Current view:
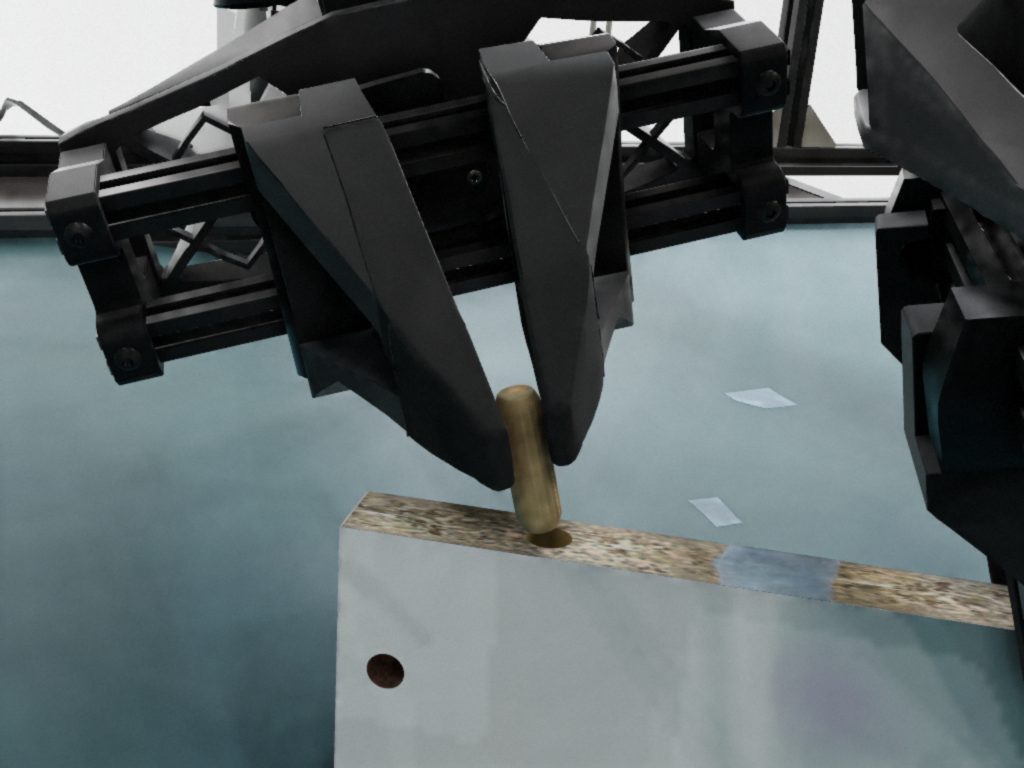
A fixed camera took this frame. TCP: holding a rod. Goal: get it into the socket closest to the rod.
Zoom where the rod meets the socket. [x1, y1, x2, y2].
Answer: [440, 310, 690, 560]
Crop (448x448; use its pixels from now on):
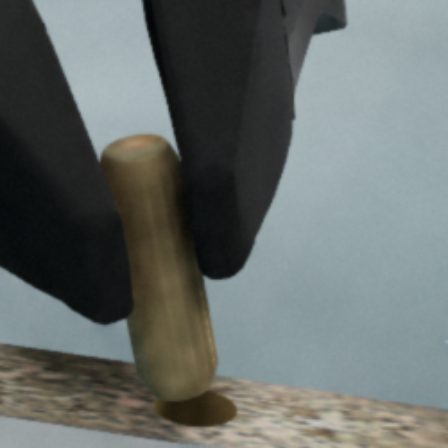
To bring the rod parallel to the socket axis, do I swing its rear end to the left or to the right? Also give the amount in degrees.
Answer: right, 15 degrees
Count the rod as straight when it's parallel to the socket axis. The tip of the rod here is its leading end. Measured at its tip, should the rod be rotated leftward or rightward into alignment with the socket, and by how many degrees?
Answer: Leftward, 15°
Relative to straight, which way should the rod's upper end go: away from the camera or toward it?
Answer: Its upper end should go away from the camera.
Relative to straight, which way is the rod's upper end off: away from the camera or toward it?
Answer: Its upper end is off toward the camera.
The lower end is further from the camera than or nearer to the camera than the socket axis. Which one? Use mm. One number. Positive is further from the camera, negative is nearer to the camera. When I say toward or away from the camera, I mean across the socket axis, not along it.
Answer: -2
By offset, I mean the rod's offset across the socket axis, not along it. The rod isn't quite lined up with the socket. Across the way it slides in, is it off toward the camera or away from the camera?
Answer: toward
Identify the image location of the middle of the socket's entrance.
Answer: (195, 408)
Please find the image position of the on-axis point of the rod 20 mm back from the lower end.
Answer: (144, 194)
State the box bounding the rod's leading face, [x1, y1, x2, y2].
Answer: [144, 367, 219, 405]
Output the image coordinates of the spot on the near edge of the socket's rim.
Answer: (193, 427)
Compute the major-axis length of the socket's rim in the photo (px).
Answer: 85 px
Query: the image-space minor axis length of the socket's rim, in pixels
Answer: 38 px
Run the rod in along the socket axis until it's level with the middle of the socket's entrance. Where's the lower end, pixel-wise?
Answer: (179, 416)
